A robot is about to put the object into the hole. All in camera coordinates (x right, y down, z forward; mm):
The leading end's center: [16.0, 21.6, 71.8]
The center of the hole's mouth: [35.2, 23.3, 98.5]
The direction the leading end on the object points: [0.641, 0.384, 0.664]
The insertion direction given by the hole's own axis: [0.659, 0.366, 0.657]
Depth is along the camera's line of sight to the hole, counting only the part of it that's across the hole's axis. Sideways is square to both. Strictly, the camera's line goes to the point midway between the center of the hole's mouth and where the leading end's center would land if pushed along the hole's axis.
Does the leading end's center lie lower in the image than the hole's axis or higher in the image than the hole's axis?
lower
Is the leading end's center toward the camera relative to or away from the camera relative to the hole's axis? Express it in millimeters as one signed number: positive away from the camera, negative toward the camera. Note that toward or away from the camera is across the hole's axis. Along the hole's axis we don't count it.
-7.2
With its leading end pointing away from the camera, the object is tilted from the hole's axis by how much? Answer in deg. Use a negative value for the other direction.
1
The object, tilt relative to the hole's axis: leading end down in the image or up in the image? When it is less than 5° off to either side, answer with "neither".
neither
